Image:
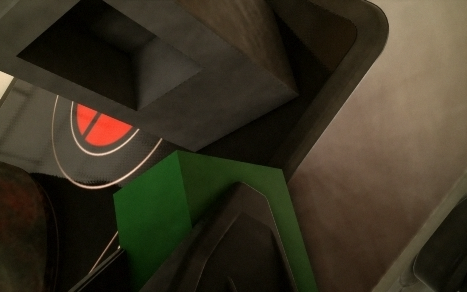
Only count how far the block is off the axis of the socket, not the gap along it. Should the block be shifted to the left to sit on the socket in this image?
Yes
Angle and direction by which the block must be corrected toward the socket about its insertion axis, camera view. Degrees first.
9.3° clockwise
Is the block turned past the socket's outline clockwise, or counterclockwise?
counterclockwise
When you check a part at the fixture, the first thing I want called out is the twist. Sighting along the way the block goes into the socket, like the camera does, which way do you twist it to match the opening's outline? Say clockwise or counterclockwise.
clockwise
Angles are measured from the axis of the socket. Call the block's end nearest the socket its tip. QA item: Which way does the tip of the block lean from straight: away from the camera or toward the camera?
The tip leans 3.3° toward the camera.
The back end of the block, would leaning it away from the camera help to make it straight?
No
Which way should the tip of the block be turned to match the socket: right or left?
Right
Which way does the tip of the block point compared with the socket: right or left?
Left
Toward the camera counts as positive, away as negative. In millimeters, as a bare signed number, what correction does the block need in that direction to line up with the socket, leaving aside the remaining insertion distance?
17.4
